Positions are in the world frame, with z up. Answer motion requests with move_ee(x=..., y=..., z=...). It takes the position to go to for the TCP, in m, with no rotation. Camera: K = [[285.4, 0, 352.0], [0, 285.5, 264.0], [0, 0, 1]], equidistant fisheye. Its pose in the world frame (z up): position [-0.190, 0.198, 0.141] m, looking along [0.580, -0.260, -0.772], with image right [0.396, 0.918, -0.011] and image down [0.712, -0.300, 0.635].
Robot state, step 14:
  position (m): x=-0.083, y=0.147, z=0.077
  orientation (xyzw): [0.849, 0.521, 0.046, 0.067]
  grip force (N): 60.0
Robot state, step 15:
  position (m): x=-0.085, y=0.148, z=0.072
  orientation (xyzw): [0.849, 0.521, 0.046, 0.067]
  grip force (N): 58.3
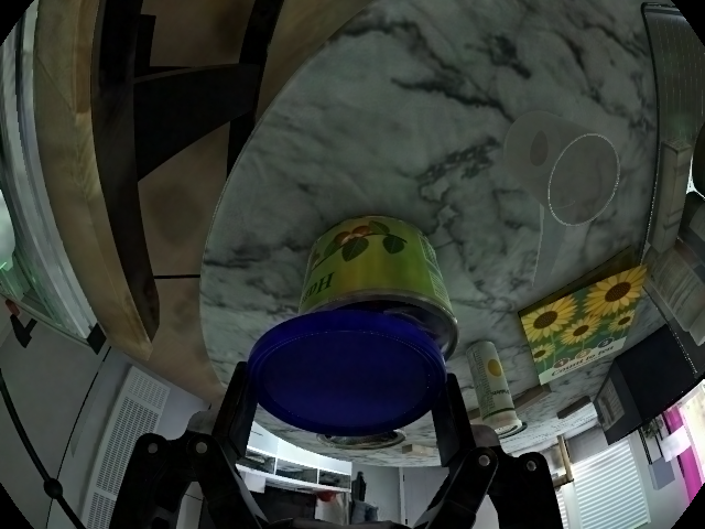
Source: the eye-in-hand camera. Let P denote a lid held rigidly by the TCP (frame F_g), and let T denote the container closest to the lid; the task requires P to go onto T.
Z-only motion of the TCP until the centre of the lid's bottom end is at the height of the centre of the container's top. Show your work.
Now at x=-0.085, y=0.148, z=0.072
Move by x=0.000, y=0.000, z=-0.020
x: -0.085 + 0.000 = -0.085
y: 0.148 + 0.000 = 0.148
z: 0.072 - 0.020 = 0.052
Final answer: move_ee(x=-0.085, y=0.148, z=0.052)
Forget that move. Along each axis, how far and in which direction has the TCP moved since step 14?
x=-0.002, y=0.001, z=-0.005
